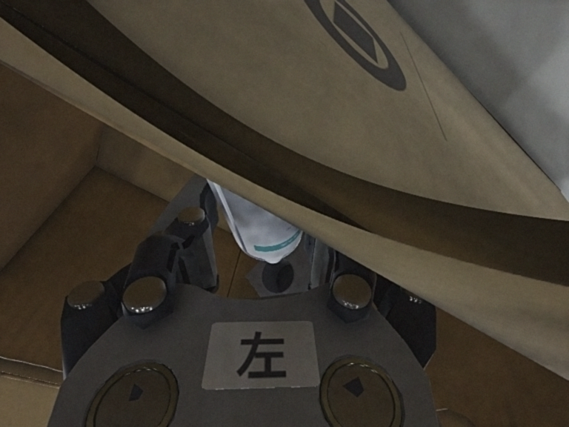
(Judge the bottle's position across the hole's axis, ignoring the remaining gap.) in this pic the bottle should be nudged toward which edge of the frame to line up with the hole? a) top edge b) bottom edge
b
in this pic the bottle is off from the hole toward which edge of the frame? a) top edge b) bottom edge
a
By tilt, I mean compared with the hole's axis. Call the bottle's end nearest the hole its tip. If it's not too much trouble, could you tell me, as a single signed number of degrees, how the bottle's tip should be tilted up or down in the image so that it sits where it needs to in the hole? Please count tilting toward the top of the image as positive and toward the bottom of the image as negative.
+13°
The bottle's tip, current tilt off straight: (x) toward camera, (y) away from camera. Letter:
y
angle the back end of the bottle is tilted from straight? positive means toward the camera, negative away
+19°
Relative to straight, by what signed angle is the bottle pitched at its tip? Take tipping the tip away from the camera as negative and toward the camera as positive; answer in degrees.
-19°
